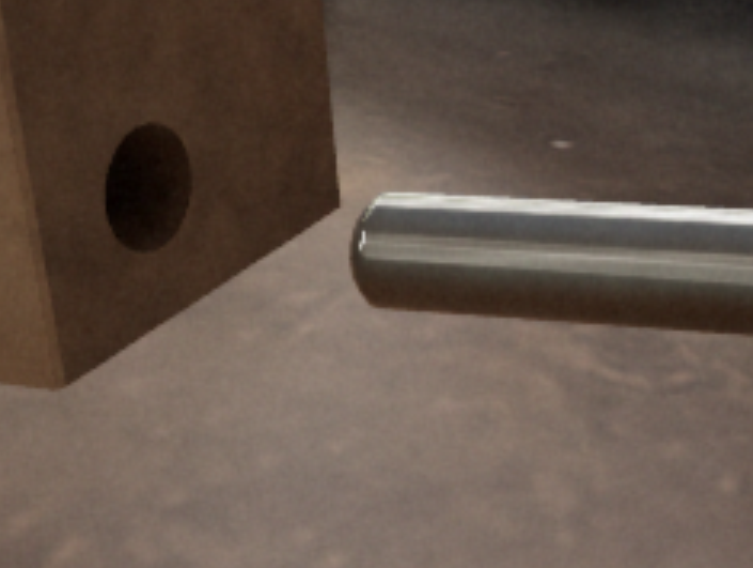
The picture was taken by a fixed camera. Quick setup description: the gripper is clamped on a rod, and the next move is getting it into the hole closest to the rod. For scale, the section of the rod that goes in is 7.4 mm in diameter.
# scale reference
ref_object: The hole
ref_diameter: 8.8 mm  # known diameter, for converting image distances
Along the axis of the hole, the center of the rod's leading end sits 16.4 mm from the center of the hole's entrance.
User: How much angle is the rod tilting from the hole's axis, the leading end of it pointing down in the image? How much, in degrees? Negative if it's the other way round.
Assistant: 1.4

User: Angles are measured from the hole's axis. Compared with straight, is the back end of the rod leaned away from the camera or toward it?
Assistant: Away from the camera

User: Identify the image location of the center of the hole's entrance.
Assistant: [150, 188]

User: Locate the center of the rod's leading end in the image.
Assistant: [368, 249]

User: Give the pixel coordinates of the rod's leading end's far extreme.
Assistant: [392, 250]

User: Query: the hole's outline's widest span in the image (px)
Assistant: 132

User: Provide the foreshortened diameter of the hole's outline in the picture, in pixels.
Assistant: 86

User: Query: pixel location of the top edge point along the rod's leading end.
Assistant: [373, 190]

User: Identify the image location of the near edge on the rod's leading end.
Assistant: [342, 248]

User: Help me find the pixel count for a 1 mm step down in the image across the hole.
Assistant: 14.9

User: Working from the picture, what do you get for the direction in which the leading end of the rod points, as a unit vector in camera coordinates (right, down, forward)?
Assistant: [-0.98, -0.04, 0.21]

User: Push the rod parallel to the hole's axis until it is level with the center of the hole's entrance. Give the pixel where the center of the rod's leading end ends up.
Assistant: [146, 229]

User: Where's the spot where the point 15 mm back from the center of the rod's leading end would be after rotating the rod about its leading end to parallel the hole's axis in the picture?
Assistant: [595, 268]
